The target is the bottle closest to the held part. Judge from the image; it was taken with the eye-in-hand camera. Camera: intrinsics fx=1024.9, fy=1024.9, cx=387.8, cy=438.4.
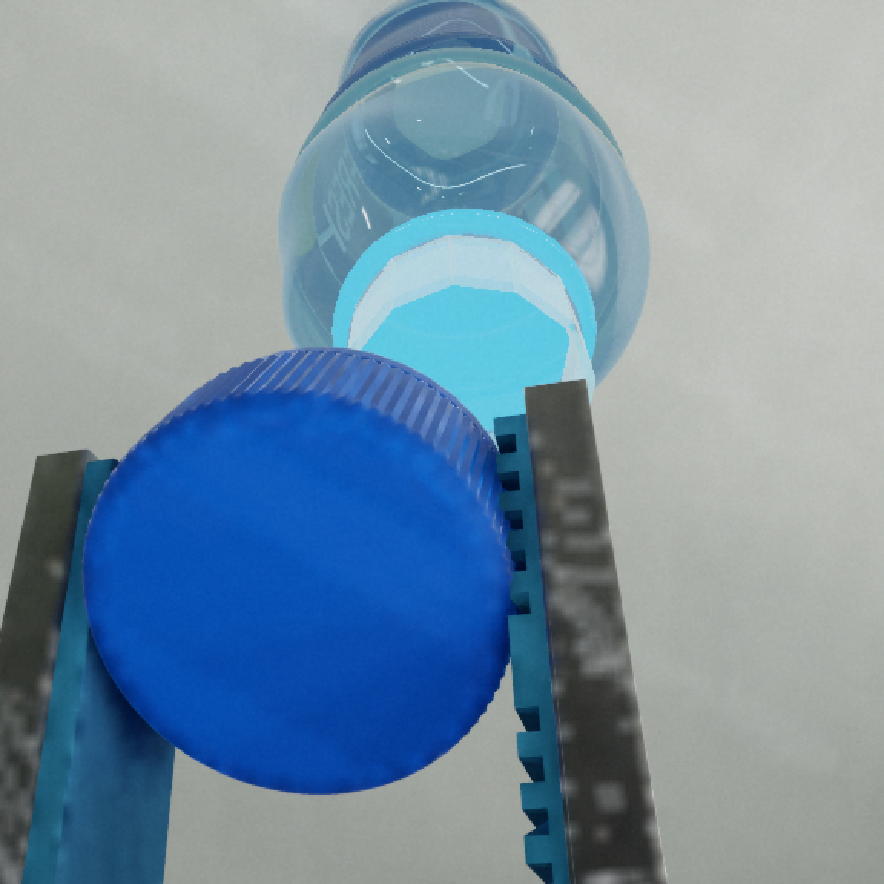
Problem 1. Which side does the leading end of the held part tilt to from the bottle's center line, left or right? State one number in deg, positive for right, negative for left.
7

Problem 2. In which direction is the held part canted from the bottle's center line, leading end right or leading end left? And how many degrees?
7° right

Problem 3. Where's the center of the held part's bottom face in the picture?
(334, 526)

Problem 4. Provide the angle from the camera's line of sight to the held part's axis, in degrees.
26

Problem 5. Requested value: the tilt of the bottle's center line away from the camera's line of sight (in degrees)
27

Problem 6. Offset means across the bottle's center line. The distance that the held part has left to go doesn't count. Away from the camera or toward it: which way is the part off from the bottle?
toward

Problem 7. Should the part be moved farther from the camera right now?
Yes

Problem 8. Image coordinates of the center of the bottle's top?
(467, 395)

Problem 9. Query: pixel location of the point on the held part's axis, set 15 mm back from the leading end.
(301, 586)

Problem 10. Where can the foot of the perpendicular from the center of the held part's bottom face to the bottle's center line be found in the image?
(476, 545)

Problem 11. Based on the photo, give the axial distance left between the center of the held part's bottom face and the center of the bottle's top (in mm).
36.4

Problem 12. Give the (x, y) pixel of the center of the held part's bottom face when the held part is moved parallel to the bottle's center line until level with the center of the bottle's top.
(356, 380)

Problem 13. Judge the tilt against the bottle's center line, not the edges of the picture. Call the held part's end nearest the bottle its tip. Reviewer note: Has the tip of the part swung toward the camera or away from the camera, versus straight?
The tip has swung 11° away from the camera.

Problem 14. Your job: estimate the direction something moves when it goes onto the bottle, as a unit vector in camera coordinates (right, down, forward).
[0.04, -0.49, 0.87]
